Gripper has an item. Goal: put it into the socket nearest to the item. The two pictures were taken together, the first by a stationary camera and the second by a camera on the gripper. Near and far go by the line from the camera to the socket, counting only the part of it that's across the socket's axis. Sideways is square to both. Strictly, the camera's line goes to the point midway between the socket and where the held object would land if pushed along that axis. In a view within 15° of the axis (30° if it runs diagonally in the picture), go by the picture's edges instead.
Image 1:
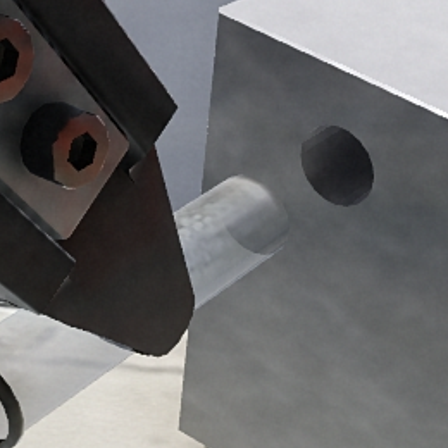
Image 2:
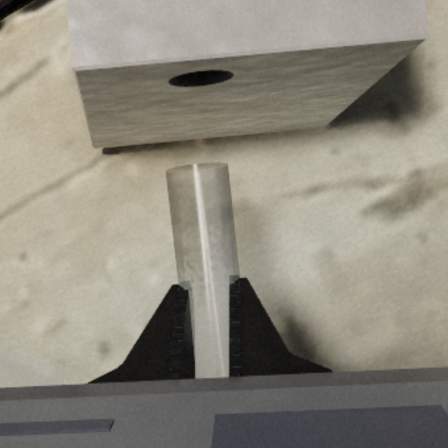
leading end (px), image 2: (196, 167)
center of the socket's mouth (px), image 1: (336, 166)
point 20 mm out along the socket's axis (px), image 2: (214, 193)
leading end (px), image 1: (253, 215)
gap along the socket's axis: 15.1 mm
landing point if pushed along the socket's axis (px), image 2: (187, 82)
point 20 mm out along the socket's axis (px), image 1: (246, 227)
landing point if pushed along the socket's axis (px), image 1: (320, 170)
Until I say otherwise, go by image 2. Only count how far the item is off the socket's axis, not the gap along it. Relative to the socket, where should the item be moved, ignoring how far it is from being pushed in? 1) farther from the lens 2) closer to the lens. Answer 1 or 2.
2
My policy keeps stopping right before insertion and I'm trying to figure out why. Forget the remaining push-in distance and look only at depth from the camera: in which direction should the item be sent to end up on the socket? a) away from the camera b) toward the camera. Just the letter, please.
b
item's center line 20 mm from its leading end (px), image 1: (145, 287)
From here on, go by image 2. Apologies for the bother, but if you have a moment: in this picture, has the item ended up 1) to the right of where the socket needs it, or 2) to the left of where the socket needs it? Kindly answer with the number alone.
2
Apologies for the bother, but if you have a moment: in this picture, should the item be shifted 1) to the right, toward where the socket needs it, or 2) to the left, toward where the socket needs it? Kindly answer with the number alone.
1
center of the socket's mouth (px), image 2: (201, 78)
